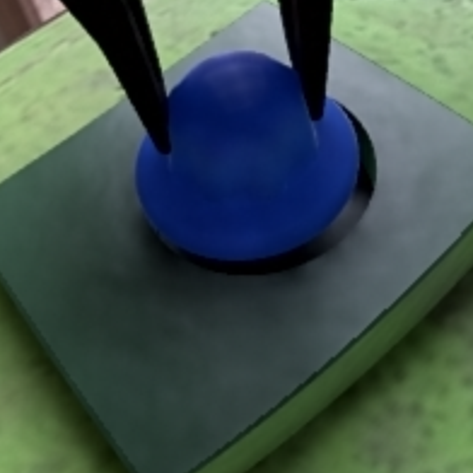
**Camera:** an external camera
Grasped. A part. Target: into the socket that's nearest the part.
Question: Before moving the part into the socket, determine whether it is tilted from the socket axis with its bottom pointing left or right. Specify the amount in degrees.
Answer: Left, 1 deg
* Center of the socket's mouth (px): x=258, y=170
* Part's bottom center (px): x=246, y=163
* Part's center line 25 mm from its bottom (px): x=233, y=93
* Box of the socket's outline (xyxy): [143, 85, 376, 275]
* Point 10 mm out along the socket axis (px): x=253, y=145
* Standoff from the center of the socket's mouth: 3.3 mm
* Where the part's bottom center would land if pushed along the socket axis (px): x=248, y=171
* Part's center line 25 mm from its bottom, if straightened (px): x=231, y=93
